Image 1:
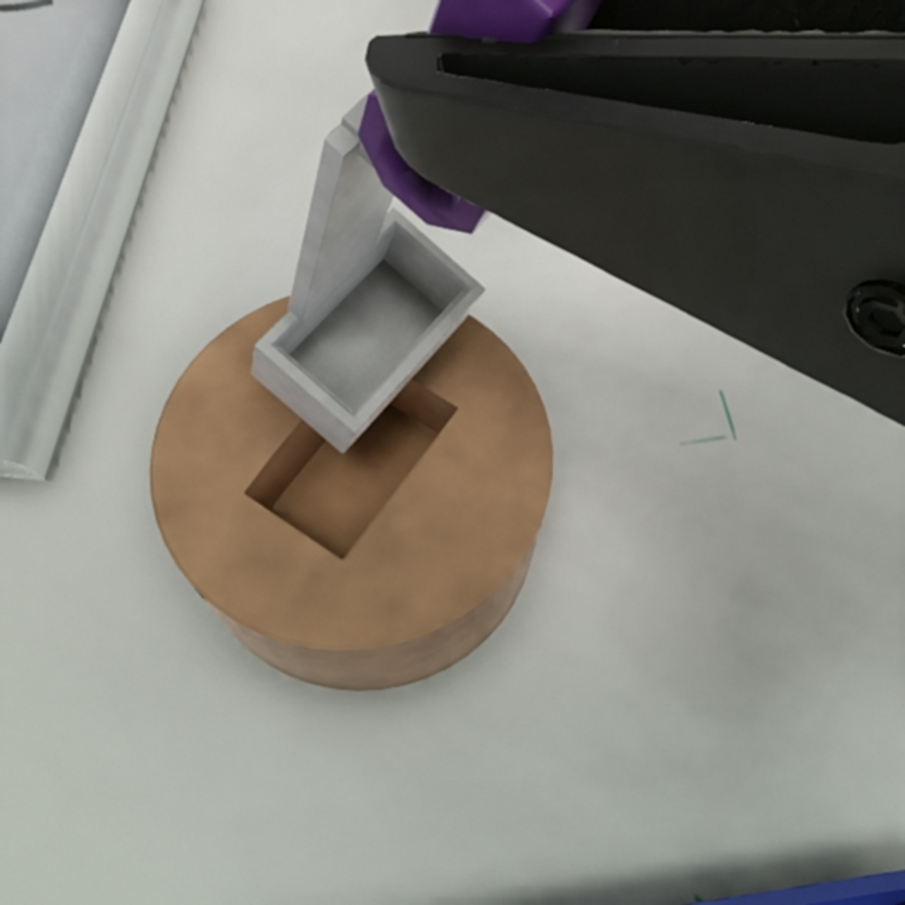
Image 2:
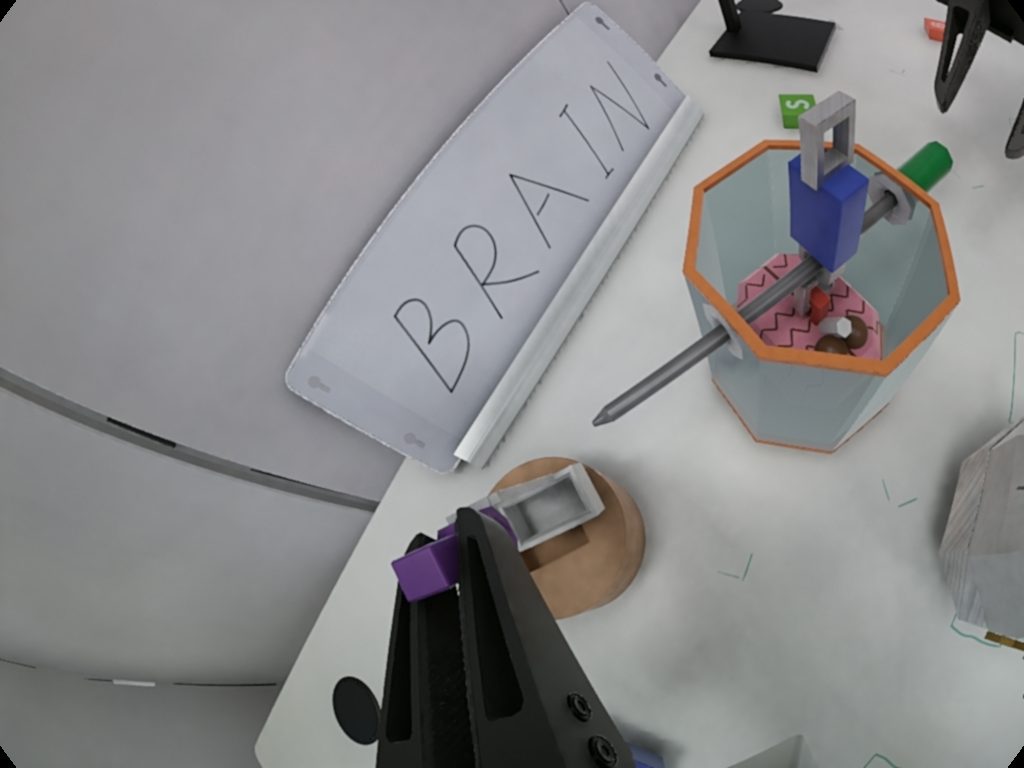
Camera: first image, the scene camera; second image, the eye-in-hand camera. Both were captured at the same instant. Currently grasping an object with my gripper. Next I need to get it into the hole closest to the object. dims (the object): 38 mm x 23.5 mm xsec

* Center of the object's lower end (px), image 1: (361, 345)
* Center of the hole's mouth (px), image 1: (352, 448)
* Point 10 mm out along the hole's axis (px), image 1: (347, 426)
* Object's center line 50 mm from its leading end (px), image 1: (415, 228)
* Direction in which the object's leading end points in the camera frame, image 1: [-0.25, 0.23, 0.94]
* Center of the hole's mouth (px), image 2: (544, 537)
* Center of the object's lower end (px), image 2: (556, 504)
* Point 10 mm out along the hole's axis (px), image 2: (534, 536)
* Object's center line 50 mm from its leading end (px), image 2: (512, 527)
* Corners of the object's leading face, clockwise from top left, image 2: (510, 499), (580, 461), (605, 508), (532, 543)
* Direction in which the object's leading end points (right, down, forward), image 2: [0.39, 0.10, 0.92]
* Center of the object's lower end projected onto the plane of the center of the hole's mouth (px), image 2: (564, 506)
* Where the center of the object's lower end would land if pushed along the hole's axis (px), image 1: (364, 370)
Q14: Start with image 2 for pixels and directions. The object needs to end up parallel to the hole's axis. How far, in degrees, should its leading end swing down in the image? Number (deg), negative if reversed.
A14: +14.8
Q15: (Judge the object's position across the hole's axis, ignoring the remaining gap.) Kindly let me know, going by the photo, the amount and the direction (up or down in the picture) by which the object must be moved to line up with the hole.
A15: Down, 16.4 mm
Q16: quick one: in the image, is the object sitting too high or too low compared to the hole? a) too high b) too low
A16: a
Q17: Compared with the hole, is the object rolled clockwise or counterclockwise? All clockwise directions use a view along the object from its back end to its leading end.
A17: Clockwise
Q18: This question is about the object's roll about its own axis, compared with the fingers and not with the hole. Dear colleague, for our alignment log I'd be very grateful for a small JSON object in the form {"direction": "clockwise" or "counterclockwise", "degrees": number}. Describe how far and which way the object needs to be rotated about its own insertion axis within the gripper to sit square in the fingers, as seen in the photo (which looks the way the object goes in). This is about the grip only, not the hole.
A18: {"direction": "counterclockwise", "degrees": 5.2}
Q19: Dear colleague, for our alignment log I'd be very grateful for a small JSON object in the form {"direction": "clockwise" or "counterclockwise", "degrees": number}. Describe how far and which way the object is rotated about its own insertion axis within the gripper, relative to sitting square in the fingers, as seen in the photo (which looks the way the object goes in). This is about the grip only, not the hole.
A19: {"direction": "clockwise", "degrees": 5.2}
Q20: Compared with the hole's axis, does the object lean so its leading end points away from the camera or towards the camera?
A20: Away
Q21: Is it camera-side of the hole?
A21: Yes.
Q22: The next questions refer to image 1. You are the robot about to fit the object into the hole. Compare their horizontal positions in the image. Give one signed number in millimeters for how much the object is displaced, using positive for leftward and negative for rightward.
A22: -5.1 mm
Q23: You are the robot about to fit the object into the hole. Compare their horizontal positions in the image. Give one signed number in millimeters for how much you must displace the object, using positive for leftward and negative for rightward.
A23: +5.1 mm
